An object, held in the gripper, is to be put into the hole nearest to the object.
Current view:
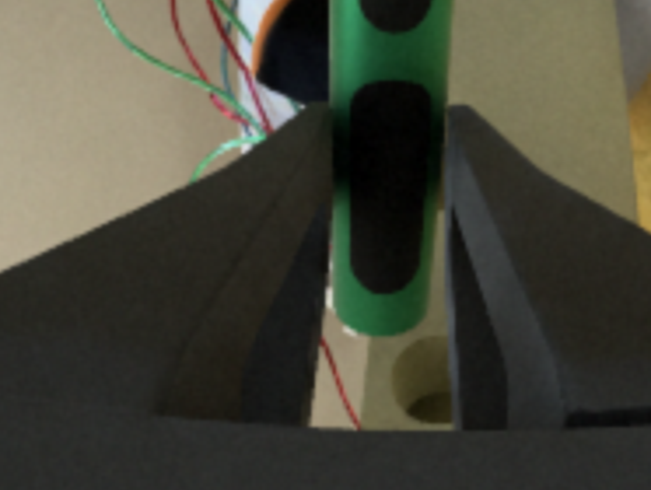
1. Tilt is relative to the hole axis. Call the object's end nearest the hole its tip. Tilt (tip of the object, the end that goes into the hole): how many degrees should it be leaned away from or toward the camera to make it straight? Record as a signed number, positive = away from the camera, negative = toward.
14°
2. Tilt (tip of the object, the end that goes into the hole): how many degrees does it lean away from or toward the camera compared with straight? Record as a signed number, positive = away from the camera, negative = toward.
-14°
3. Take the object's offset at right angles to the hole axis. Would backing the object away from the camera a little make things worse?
Yes
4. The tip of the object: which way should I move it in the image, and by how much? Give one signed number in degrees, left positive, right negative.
-7°
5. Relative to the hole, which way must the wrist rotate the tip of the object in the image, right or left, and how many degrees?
Right, 7 degrees
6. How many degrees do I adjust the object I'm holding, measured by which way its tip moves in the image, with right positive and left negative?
7°
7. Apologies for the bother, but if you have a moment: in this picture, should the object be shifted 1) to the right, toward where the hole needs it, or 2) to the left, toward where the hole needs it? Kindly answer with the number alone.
1
